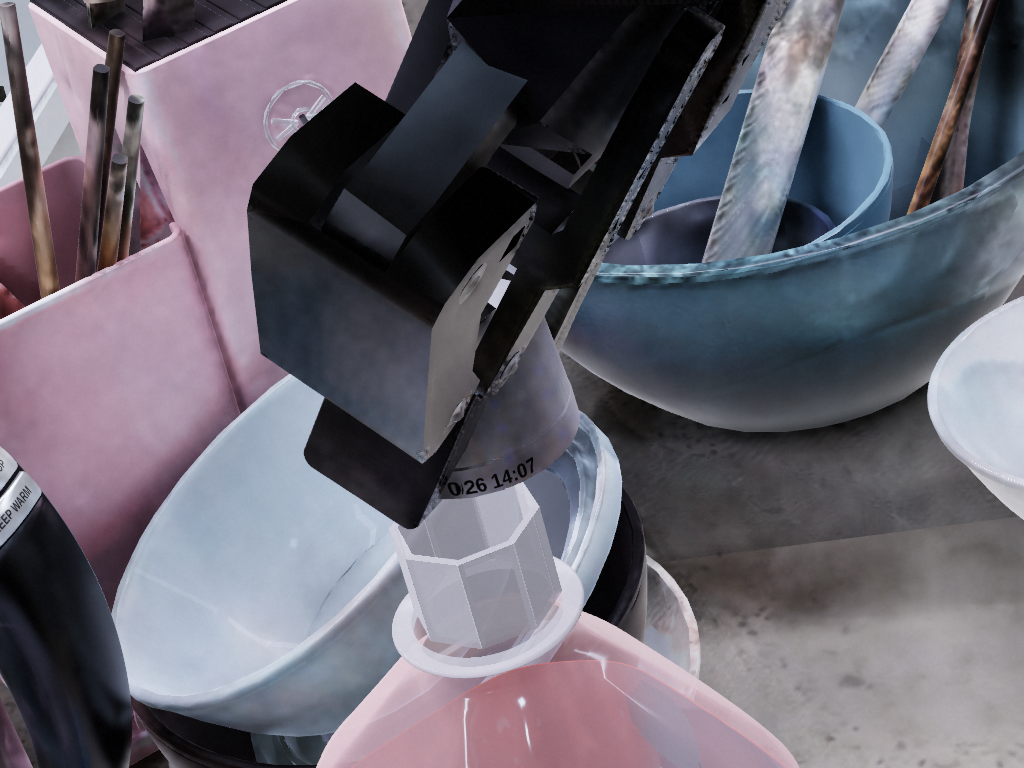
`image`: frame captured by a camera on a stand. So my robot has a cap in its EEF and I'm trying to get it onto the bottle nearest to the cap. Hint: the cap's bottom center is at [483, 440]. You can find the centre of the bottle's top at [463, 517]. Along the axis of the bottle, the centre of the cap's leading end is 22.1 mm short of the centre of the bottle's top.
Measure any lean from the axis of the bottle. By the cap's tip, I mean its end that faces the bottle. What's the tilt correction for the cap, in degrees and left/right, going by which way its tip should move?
2° left

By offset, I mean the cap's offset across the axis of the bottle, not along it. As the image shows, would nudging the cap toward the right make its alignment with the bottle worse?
Yes

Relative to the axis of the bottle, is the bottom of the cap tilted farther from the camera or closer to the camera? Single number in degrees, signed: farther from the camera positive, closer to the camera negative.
-1

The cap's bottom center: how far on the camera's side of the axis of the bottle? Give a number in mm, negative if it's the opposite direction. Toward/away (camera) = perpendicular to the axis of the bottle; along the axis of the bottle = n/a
13

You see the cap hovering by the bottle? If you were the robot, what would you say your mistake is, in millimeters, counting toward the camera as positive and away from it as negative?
+13 mm
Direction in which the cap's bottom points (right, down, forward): [0.25, 0.82, 0.52]
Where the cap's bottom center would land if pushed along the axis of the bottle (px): [513, 550]
